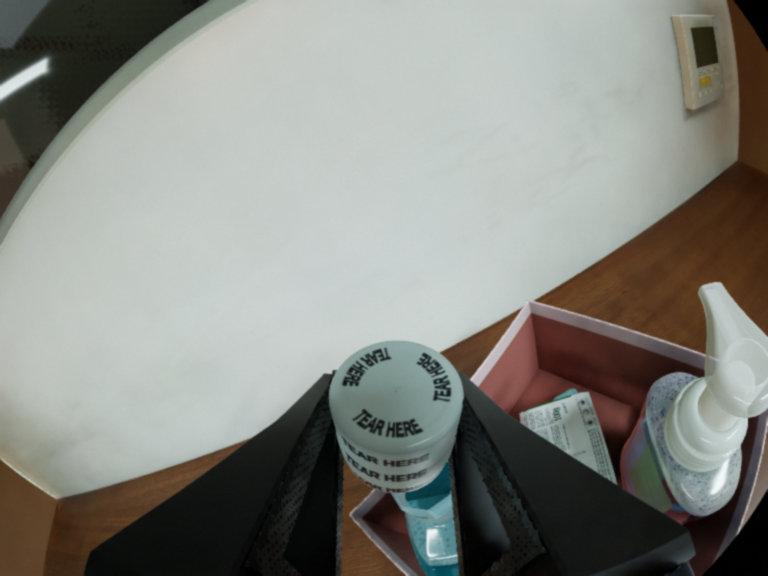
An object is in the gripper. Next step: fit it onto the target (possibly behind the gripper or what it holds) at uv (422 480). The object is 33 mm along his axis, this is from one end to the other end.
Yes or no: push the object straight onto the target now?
No. Swing the object's back end 22 degrees left, pivoting on its leading end. Shift the object 4.1 mm down in the image. Then push it straight on.
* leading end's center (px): (396, 445)
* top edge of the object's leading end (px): (395, 401)
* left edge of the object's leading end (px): (344, 445)
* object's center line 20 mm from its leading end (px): (396, 414)
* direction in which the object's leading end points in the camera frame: [0.04, 0.77, 0.63]
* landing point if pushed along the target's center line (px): (422, 469)
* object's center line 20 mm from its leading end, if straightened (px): (367, 416)
